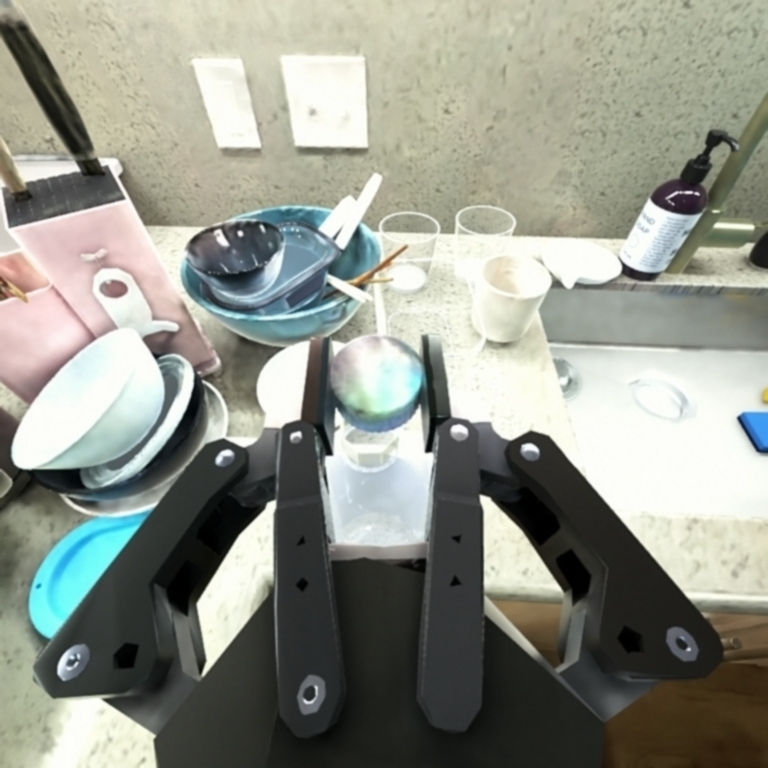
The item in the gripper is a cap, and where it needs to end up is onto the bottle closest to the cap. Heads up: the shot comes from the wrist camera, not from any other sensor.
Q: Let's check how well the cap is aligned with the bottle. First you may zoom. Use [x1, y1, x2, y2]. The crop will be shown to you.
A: [300, 310, 490, 500]
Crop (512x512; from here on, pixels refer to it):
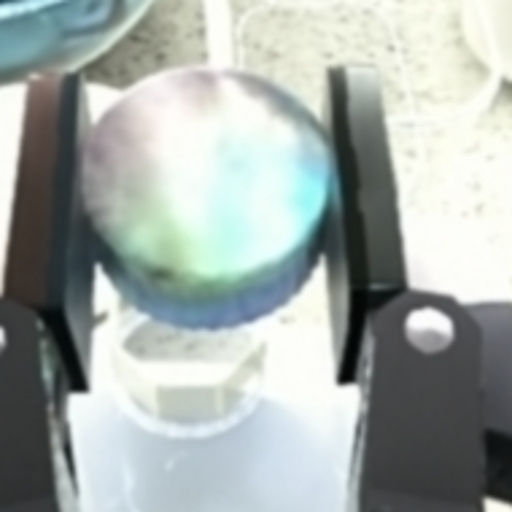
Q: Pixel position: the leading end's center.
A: (208, 221)
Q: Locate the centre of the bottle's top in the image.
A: (186, 315)
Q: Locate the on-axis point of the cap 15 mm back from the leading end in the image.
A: (207, 165)
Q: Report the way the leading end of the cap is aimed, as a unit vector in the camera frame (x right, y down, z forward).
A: [-0.01, 0.50, 0.87]
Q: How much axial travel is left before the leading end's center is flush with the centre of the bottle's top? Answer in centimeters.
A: 3.4 cm
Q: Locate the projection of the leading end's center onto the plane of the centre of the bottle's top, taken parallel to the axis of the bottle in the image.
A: (211, 345)
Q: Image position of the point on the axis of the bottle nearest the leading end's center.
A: (179, 188)
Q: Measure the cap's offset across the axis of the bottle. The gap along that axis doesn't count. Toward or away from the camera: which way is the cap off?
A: Toward the camera
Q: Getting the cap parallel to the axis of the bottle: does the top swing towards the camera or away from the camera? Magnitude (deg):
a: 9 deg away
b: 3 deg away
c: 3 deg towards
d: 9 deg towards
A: a
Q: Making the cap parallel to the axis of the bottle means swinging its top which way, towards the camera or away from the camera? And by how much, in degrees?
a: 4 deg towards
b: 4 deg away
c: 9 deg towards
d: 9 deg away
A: d
